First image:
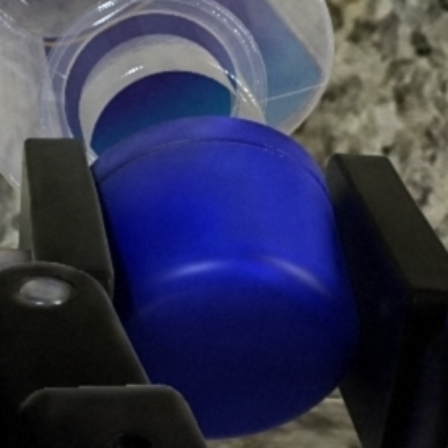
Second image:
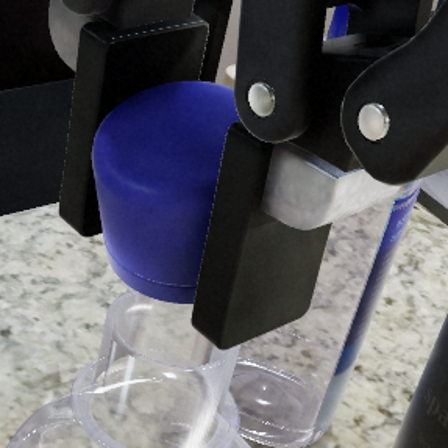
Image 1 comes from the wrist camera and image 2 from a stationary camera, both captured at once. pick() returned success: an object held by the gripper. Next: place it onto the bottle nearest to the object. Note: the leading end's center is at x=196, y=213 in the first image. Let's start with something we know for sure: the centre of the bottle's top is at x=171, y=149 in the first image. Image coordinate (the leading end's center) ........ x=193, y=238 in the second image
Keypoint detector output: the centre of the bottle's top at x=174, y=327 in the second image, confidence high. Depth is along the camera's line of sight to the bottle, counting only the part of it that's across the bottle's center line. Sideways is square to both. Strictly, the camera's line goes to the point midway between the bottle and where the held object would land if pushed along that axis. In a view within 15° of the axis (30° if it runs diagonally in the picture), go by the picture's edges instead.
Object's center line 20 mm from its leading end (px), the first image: x=217, y=341
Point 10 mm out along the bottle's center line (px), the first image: x=183, y=178
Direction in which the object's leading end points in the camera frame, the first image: [0.01, -0.67, 0.74]
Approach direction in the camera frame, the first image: [0.00, -0.39, 0.92]
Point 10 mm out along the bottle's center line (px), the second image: x=184, y=283
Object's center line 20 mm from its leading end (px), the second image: x=185, y=149
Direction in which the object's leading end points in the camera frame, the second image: [0.07, 0.64, 0.76]
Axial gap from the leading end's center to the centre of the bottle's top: 19.8 mm
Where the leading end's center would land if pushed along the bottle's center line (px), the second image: x=172, y=328
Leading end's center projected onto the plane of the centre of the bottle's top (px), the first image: x=172, y=152
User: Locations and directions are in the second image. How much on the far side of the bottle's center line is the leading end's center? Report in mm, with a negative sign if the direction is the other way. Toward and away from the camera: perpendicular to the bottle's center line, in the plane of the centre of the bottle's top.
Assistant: -0.5
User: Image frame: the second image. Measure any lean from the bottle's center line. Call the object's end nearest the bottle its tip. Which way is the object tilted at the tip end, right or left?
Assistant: Right
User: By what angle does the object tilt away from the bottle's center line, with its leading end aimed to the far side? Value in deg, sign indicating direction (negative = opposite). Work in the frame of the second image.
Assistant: 15
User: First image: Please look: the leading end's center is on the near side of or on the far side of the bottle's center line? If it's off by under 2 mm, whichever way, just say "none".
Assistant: none
